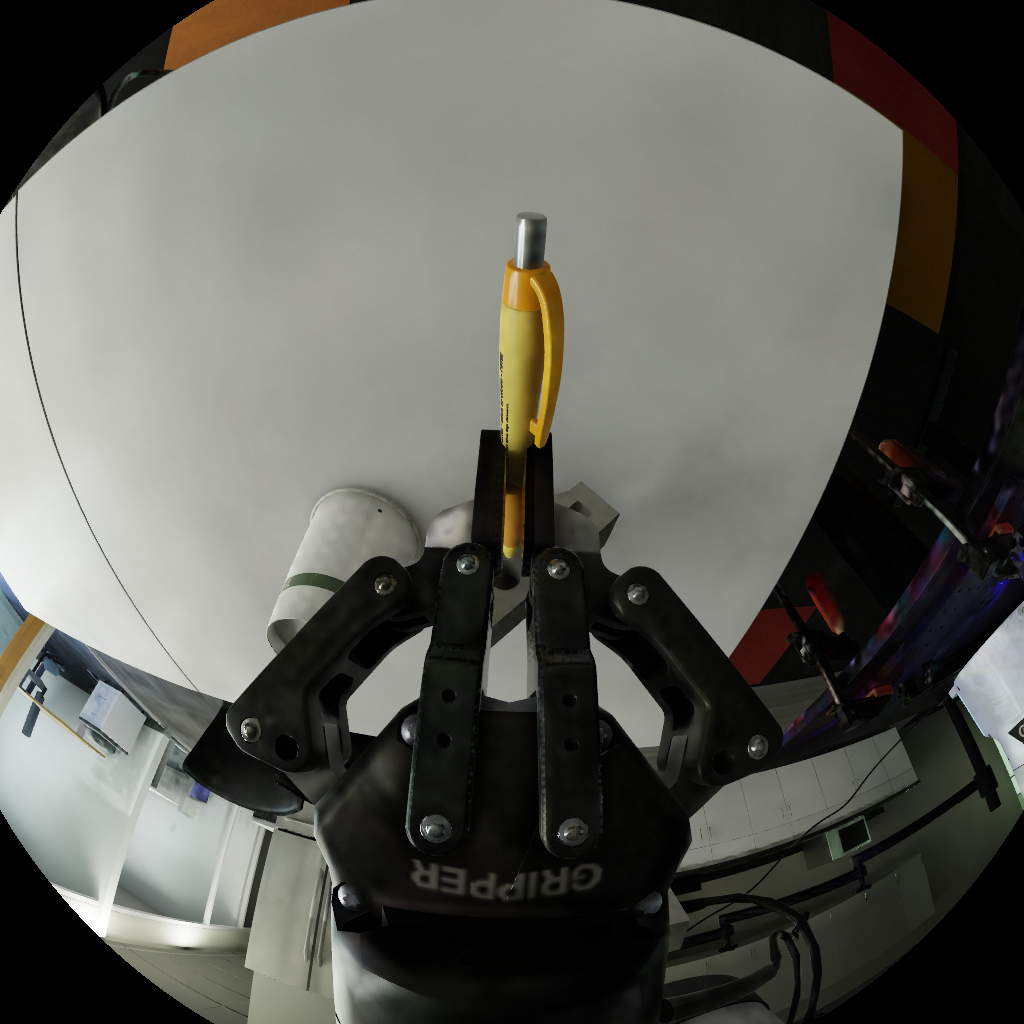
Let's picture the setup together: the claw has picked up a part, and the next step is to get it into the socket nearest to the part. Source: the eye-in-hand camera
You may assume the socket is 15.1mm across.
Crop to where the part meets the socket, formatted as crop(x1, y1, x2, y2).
crop(460, 520, 560, 620)
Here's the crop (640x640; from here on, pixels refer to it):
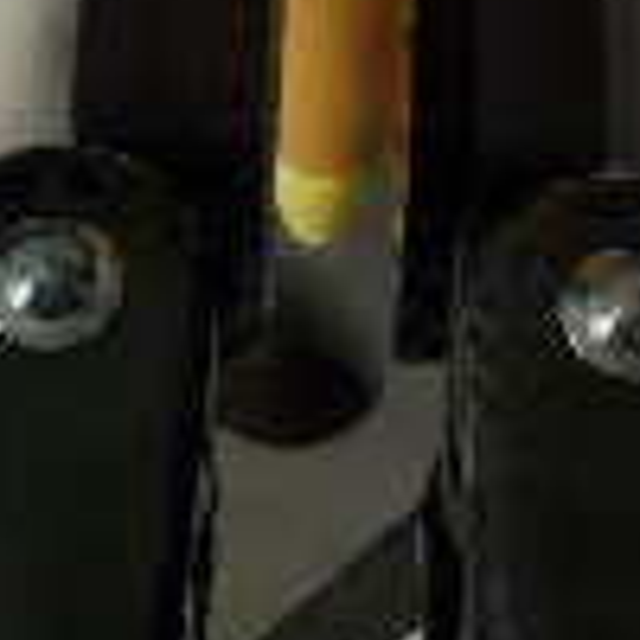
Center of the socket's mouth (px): (287, 350)
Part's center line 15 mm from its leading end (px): (325, 117)
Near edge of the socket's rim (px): (284, 448)
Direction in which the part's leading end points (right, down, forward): [-0.03, 0.52, 0.85]
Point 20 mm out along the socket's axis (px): (288, 234)
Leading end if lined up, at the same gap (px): (288, 277)
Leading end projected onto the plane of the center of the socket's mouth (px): (315, 295)
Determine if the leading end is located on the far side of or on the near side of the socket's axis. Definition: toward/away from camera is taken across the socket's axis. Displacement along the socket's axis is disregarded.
Far side
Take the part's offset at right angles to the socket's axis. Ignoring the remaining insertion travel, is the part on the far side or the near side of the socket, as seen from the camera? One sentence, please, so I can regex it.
It is on the far side.
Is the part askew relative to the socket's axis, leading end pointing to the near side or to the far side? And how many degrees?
0 degrees
